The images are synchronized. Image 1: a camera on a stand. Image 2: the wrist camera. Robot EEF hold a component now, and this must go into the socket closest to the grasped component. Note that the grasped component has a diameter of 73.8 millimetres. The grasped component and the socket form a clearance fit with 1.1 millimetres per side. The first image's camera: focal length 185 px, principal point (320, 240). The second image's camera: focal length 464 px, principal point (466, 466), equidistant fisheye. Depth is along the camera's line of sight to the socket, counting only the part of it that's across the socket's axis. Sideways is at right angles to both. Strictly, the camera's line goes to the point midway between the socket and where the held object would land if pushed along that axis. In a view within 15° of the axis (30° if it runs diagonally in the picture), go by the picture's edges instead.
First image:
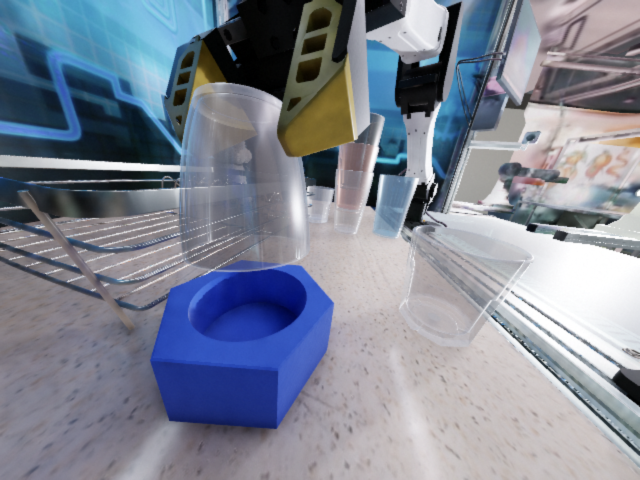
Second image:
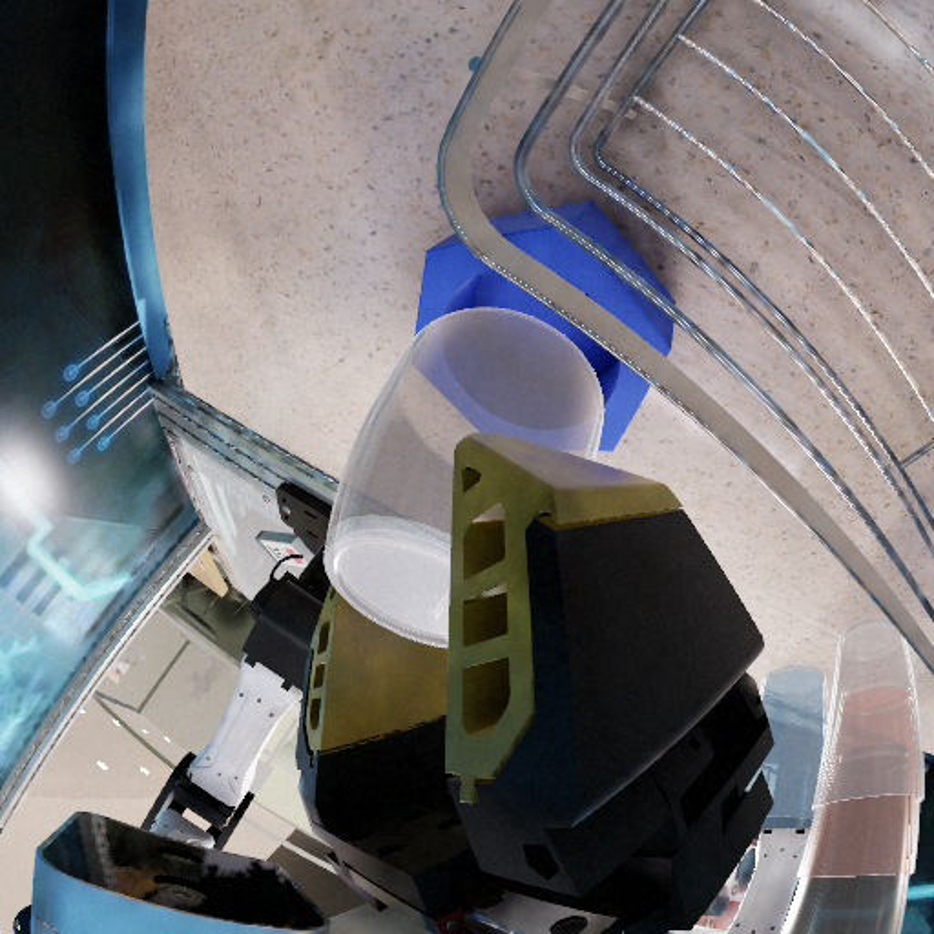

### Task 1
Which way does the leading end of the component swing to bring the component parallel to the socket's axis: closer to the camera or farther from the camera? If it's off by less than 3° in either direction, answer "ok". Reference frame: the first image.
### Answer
farther
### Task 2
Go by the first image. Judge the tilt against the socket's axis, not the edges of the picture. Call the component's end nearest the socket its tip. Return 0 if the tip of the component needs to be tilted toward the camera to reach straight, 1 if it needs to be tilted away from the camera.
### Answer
1
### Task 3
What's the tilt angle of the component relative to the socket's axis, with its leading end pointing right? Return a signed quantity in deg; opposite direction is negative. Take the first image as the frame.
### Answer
1.0
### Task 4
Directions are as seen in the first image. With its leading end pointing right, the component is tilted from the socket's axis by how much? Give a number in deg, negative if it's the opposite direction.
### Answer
1.0
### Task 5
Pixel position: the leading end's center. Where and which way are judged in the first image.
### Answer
(252, 248)
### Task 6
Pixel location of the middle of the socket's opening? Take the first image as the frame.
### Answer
(253, 295)
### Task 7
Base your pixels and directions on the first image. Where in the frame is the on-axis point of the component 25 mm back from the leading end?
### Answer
(250, 209)
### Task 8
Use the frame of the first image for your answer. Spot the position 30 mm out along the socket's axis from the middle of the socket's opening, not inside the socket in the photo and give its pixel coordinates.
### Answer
(252, 257)
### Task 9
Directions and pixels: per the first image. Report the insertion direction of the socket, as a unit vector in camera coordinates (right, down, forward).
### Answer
[-0.10, 0.93, 0.35]
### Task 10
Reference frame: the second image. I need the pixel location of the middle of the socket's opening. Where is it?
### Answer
(526, 354)
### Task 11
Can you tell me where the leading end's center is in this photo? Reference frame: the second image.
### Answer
(497, 405)
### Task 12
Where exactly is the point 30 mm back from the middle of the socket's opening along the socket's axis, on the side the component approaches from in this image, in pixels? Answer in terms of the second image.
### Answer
(500, 394)
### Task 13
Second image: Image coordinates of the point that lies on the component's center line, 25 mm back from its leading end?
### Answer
(477, 450)
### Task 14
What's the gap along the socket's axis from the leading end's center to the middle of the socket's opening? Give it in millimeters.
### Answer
35.6 mm
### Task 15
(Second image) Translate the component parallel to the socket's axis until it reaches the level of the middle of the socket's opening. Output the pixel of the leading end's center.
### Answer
(528, 356)
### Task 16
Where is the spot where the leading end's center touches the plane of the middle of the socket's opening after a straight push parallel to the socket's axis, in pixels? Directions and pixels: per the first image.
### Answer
(254, 294)
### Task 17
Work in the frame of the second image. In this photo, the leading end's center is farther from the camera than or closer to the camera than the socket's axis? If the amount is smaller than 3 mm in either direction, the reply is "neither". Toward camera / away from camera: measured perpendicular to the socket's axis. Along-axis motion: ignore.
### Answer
neither
